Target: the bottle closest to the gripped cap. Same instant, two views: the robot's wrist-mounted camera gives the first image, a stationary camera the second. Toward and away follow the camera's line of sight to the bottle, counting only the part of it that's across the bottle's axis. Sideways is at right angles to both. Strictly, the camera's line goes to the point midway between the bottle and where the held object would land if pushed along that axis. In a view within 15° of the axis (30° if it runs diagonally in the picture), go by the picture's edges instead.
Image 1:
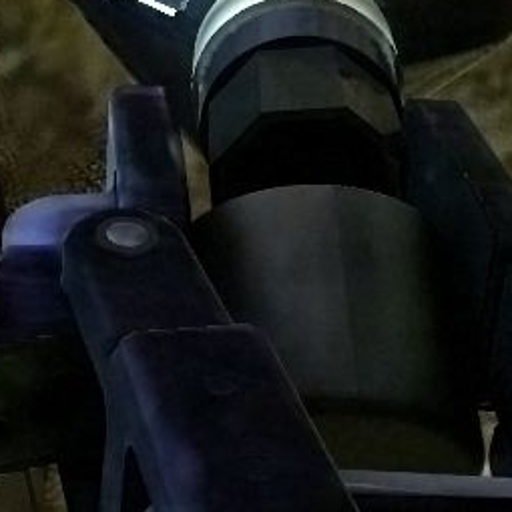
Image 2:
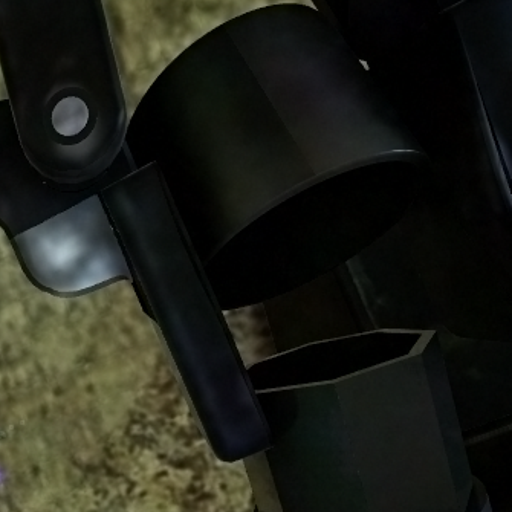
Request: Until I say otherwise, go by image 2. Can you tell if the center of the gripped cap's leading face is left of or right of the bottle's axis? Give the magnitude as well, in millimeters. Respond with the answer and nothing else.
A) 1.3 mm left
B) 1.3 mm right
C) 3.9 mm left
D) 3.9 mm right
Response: B

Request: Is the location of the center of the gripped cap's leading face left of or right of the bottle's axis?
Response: right

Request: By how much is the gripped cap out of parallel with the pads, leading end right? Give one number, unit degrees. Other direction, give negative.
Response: -0.6

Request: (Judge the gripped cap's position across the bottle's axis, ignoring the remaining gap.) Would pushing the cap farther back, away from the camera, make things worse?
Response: Yes

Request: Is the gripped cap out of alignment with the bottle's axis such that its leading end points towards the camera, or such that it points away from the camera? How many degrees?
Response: 24.2° towards

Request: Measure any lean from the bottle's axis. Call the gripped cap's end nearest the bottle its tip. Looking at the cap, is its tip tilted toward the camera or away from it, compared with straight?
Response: toward

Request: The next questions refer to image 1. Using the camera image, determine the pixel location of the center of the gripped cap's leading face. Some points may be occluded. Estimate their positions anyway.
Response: (304, 266)

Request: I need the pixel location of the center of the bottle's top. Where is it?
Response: (310, 199)

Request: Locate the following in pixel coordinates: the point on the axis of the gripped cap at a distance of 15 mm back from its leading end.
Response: (316, 384)

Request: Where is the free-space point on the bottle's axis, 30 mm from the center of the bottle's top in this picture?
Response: (328, 331)

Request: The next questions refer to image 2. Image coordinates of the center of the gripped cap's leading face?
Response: (300, 246)

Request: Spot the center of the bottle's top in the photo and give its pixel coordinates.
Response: (320, 359)

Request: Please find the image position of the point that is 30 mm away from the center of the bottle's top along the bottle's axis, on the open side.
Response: (260, 143)

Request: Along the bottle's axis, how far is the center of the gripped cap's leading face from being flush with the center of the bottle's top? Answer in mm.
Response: 15.6 mm

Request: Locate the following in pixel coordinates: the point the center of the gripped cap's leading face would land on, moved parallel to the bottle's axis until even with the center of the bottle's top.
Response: (329, 355)

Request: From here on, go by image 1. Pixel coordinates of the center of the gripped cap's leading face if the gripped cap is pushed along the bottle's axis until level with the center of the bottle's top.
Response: (296, 204)
